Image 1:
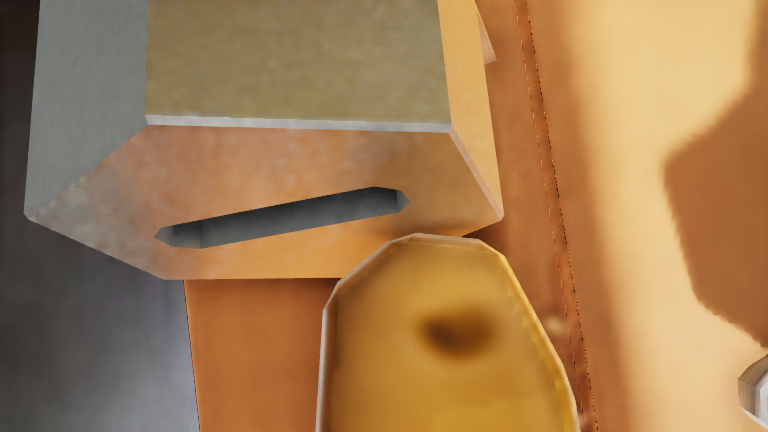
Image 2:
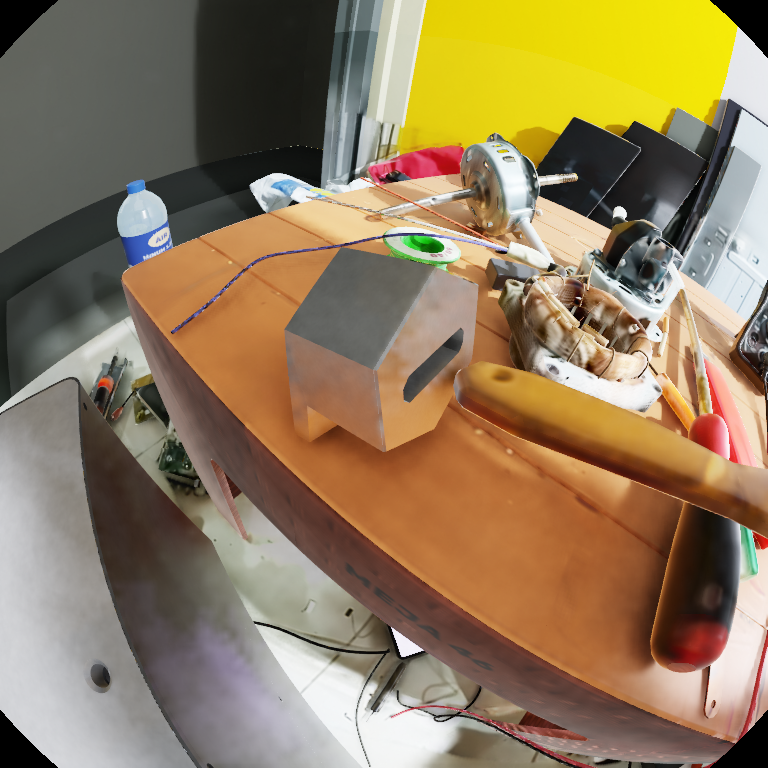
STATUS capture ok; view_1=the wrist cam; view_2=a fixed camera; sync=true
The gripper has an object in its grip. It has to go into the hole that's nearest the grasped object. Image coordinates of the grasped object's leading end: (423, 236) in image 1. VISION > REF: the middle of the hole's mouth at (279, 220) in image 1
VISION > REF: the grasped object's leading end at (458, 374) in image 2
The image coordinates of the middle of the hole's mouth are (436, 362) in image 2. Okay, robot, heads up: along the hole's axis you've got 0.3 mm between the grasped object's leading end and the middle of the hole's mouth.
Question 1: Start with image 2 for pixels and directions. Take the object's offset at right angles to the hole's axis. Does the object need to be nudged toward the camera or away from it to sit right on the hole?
Toward it

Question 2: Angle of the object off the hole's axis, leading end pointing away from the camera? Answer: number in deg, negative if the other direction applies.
-1

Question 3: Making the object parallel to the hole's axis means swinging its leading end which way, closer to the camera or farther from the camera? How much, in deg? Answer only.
farther, 1 deg

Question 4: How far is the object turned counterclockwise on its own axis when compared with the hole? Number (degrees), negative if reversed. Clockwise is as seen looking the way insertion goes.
-13

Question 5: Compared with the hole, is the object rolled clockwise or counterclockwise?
clockwise

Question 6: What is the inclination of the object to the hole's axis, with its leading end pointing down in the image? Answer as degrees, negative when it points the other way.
1
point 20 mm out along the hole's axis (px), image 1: (286, 419)
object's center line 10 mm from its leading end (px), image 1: (434, 324)
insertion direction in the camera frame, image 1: [-0.08, -0.93, 0.35]
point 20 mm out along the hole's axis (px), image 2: (513, 395)
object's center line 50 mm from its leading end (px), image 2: (624, 444)
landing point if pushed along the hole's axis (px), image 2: (458, 373)
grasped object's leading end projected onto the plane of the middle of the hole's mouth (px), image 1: (423, 234)
